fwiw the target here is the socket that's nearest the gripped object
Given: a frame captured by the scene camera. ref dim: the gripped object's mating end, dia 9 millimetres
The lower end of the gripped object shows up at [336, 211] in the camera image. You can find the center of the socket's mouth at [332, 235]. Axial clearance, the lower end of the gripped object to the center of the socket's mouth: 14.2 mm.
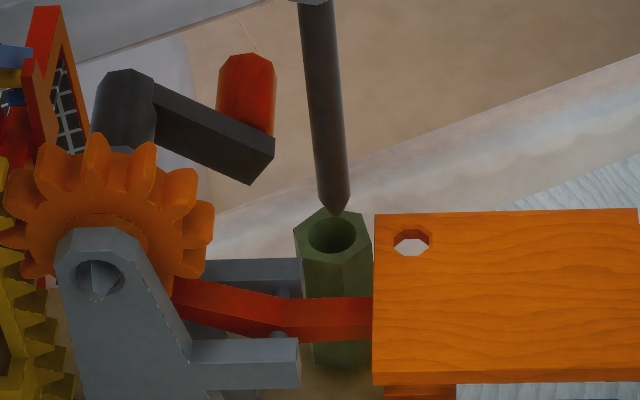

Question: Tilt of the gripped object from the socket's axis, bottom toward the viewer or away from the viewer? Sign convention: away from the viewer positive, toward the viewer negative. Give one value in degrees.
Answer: 0
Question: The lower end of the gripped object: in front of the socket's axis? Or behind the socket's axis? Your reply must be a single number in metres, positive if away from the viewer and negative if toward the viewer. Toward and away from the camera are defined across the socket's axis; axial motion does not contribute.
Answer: -0.0043
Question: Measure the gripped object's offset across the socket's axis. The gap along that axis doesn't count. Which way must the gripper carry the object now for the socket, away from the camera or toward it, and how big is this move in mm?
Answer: Away from the camera, 4.3 mm.
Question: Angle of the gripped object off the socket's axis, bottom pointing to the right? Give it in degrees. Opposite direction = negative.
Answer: 0
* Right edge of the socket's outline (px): [356, 232]
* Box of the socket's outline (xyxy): [307, 217, 356, 253]
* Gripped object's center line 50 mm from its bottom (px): [322, 77]
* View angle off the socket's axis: 42°
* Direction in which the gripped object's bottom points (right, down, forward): [0.07, 0.69, 0.72]
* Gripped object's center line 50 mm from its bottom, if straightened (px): [322, 77]
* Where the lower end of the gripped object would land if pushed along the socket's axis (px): [339, 245]
